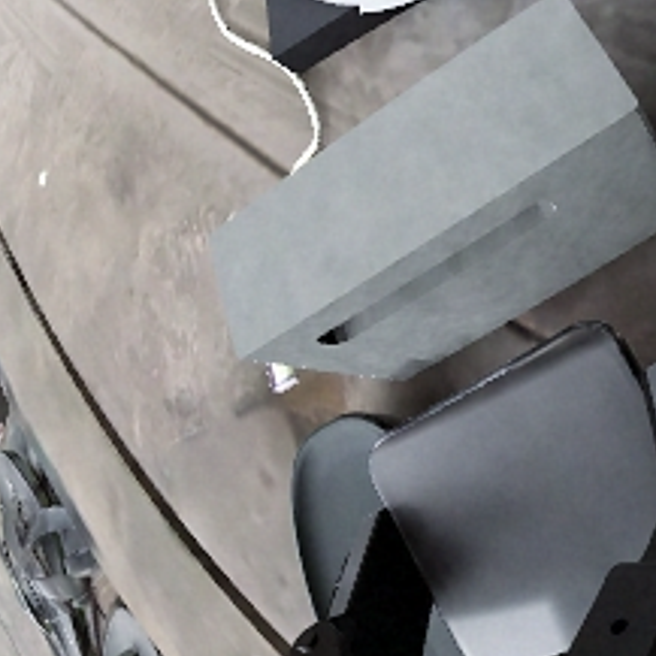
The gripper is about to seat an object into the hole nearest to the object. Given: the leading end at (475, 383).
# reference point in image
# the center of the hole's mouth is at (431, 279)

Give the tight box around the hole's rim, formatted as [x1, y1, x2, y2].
[315, 201, 555, 344]
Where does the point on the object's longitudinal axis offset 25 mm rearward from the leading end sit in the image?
(524, 478)
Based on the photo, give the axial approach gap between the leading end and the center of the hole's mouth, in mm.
31.7
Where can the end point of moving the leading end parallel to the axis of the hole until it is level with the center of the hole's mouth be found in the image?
(425, 269)
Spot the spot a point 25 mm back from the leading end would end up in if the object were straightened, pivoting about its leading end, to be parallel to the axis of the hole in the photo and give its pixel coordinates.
(519, 480)
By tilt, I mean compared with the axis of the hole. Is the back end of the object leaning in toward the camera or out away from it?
away
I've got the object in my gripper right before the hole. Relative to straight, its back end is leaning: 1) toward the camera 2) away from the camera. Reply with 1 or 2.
2
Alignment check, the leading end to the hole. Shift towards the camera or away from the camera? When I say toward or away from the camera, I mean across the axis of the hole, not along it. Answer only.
away
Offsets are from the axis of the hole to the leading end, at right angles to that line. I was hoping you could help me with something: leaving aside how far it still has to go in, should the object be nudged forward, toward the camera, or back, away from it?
back
